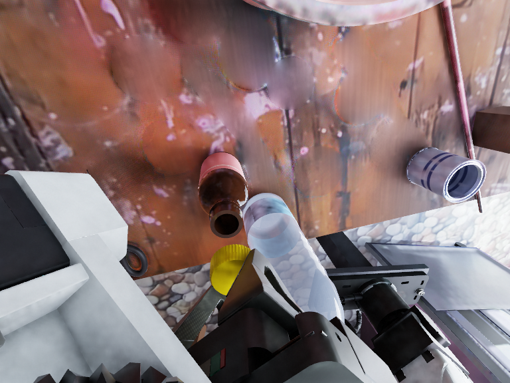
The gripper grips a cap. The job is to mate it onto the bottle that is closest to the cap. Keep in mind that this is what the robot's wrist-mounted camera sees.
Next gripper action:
Shift the cap 2.2 mm left and 10.2 mm to the near side. Then push it straight on.
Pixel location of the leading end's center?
(233, 263)
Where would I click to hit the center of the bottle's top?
(226, 224)
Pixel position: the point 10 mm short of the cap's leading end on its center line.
(234, 274)
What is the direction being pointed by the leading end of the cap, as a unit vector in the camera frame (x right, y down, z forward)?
[-0.13, -0.40, 0.91]
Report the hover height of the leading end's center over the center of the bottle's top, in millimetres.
33.5
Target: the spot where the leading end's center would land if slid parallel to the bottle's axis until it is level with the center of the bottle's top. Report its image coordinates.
(230, 235)
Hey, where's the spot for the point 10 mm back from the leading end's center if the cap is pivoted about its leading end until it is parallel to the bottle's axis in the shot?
(235, 274)
